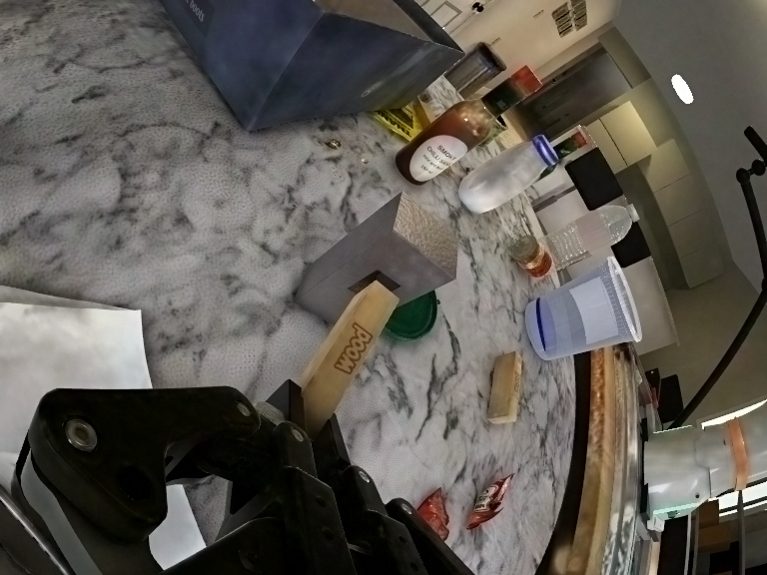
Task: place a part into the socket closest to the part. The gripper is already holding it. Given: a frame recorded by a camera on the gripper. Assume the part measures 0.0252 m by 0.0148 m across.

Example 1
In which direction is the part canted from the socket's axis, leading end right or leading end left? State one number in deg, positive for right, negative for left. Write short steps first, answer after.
Leading end at (376, 297)
50 mm back along its center line: (322, 382)
If it were straight, that would be at (353, 393)
The difference has a component of 32.5 px left
At about 2.37 px/mm, that's 32.5 / 2.37 = 13.7 mm
Its rear end leans asin(13.7 / 50) = 16° that way, so its leading end points right
=> +16
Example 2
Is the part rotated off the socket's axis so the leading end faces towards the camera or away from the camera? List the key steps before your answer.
If it were straight, the part would be seen about 56° from end-on
It's seen about 60° from end-on
Its rear end leans 60 - 56 = 4° away from the camera, so its leading end points towards the camera
=> towards
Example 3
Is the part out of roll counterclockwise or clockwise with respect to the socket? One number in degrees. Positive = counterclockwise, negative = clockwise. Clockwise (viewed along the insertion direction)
+9
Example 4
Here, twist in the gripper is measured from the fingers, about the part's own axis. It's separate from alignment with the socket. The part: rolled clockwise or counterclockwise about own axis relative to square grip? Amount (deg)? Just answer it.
10 degrees counterclockwise
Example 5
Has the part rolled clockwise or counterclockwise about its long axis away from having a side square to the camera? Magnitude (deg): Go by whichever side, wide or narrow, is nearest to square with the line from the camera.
13 degrees clockwise
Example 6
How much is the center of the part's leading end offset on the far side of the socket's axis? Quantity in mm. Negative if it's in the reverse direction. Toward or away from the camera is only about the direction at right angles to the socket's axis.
-14.9
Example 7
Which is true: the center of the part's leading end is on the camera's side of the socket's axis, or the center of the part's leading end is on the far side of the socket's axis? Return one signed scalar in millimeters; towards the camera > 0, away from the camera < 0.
+14.9
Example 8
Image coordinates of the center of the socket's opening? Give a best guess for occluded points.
(373, 287)
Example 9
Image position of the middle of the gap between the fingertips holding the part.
(296, 412)
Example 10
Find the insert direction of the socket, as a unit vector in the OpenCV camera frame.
[0.18, -0.79, 0.59]
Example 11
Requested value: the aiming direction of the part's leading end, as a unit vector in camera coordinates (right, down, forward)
[0.45, -0.72, 0.53]
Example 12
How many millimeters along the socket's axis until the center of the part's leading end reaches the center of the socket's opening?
16.0 mm
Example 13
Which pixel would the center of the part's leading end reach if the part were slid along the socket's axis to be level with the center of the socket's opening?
(382, 272)
